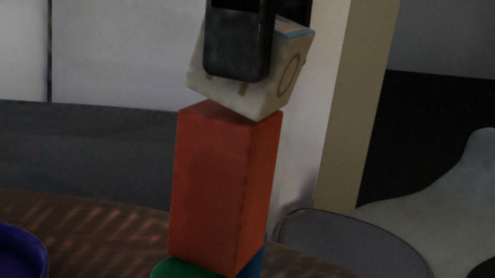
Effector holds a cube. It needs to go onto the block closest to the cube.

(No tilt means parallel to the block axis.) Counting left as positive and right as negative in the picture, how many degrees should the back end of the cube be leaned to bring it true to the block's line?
12°
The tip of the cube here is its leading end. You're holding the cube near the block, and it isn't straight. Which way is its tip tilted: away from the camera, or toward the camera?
away
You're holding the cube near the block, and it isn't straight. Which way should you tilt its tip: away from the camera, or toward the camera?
toward
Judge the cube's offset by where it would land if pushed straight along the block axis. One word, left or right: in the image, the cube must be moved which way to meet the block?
left
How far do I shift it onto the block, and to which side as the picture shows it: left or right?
0.9 mm to the left
